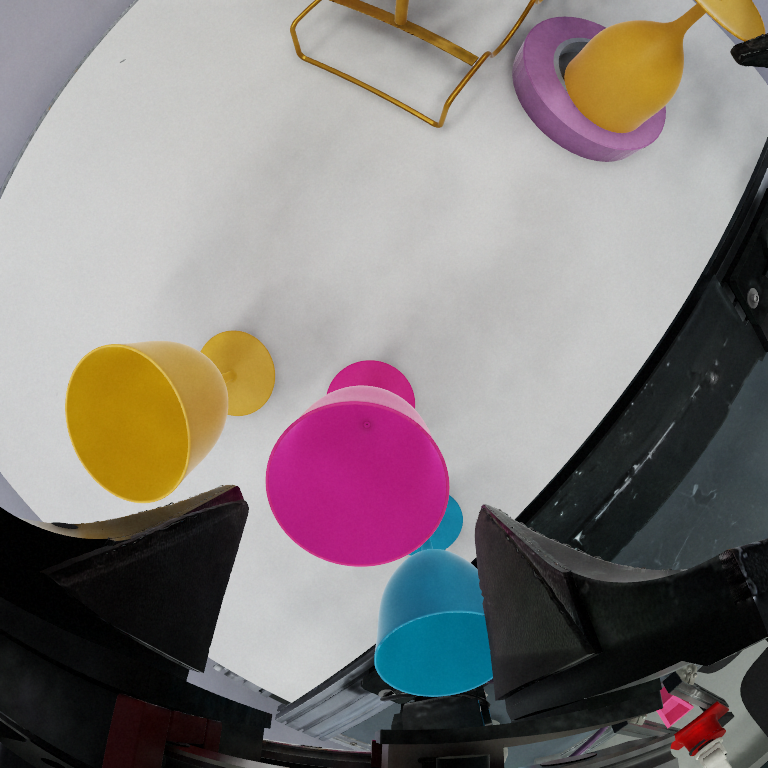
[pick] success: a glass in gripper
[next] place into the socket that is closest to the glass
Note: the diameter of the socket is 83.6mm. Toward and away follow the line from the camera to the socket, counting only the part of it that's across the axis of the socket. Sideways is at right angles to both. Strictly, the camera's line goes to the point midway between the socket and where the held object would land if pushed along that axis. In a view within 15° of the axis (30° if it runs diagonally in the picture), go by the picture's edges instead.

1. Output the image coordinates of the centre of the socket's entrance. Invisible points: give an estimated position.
[600, 77]

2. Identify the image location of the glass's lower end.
[606, 92]

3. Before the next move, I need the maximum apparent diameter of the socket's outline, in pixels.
94 px

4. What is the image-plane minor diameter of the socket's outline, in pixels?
57 px

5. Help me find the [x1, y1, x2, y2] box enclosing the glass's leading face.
[564, 55, 644, 133]

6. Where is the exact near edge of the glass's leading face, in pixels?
[583, 115]

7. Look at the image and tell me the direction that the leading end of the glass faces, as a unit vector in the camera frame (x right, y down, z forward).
[0.02, -0.19, 0.98]

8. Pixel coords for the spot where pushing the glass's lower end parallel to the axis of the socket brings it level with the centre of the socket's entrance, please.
[605, 93]

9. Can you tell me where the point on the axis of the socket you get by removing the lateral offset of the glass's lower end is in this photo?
[601, 76]

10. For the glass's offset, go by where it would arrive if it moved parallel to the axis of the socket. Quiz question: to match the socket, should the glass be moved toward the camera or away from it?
Away from it

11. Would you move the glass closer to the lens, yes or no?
No

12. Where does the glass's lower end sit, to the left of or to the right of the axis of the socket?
right

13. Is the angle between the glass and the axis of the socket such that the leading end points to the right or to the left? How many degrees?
0 degrees

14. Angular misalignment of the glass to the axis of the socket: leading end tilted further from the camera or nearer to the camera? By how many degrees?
further, 1 degree
